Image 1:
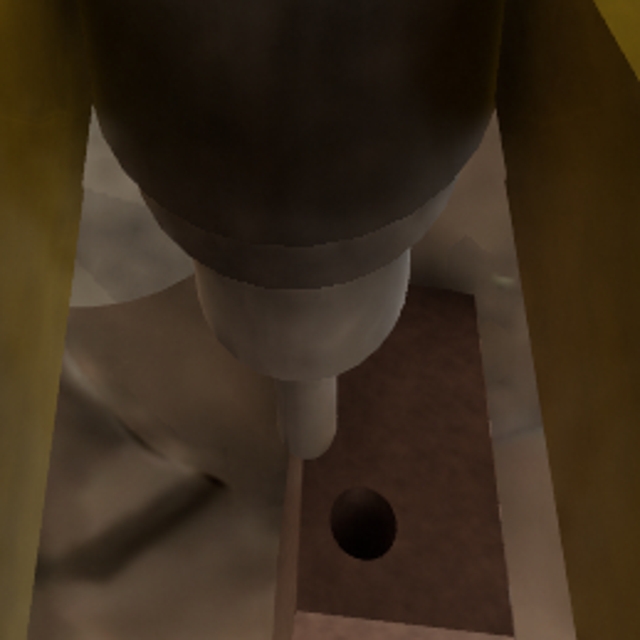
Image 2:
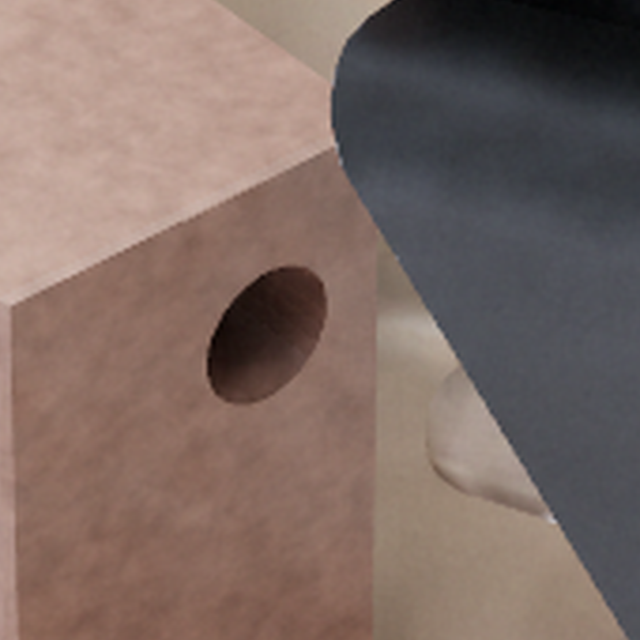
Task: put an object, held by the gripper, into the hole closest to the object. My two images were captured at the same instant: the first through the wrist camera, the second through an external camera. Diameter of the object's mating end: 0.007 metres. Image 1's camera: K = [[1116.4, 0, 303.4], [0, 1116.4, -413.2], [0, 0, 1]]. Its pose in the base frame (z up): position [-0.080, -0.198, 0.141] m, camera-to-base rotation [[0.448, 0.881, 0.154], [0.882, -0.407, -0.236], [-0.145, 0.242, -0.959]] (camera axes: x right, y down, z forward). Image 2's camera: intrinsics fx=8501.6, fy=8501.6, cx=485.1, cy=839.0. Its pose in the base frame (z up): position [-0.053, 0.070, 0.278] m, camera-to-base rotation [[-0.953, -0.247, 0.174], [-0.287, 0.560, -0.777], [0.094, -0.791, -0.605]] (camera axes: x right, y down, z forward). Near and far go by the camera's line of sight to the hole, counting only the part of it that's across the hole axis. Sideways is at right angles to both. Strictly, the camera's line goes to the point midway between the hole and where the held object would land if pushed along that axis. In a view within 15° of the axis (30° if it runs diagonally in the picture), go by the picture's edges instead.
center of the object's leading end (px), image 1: (307, 426)
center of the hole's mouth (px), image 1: (363, 522)
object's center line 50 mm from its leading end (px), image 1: (299, 158)
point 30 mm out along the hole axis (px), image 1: (393, 312)
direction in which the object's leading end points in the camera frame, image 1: [0.02, 0.87, 0.49]
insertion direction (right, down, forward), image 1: [-0.09, 0.96, 0.26]
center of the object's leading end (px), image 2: (471, 422)
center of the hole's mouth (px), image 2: (267, 335)
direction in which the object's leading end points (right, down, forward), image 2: [-0.70, -0.26, 0.66]
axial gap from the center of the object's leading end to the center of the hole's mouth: 7.1 mm
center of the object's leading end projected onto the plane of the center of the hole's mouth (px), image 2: (378, 353)
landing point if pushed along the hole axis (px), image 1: (301, 472)
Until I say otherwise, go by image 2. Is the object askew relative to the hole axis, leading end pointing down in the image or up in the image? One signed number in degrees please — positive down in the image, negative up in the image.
14
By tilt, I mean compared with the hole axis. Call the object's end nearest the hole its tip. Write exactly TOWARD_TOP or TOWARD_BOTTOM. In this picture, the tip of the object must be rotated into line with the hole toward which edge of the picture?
TOWARD_TOP
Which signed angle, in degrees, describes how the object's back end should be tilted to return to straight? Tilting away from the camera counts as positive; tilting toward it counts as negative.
+8°
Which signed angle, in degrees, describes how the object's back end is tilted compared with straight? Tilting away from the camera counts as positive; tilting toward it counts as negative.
-8°
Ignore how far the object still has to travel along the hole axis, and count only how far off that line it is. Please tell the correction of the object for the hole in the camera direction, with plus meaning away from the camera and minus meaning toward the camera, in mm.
-8.2 mm
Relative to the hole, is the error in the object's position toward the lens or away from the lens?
Away from the lens
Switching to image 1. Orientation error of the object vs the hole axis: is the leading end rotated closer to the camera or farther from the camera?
farther
